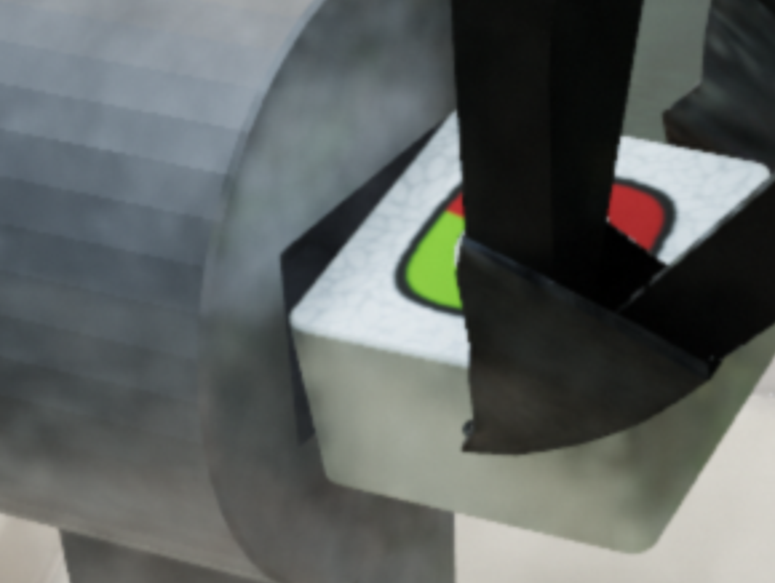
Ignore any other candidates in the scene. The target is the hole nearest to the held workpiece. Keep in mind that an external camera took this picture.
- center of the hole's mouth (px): (386, 267)
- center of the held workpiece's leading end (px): (387, 288)
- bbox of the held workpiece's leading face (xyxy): [280, 102, 484, 480]
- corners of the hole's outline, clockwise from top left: (279, 253), (469, 96), (482, 281), (298, 448)
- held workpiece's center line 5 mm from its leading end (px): (430, 297)
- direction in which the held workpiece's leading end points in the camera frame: [-0.88, -0.19, 0.43]
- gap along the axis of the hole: 1.1 mm
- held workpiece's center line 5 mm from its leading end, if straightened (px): (430, 297)
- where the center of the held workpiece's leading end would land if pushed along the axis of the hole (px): (378, 286)
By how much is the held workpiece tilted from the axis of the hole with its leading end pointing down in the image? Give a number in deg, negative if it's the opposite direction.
0
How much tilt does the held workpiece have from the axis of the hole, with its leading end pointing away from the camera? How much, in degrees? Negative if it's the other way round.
-1
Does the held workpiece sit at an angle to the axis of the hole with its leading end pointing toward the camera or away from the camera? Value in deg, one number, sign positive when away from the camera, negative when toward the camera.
-1
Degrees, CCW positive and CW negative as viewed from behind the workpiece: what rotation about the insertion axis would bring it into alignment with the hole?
-12°
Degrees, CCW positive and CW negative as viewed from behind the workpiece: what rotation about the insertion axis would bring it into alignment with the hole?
-12°
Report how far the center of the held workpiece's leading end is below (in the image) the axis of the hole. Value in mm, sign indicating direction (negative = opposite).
2.0
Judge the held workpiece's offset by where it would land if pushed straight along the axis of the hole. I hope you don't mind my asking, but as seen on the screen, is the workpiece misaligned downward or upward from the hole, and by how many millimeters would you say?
Downward, 2.0 mm
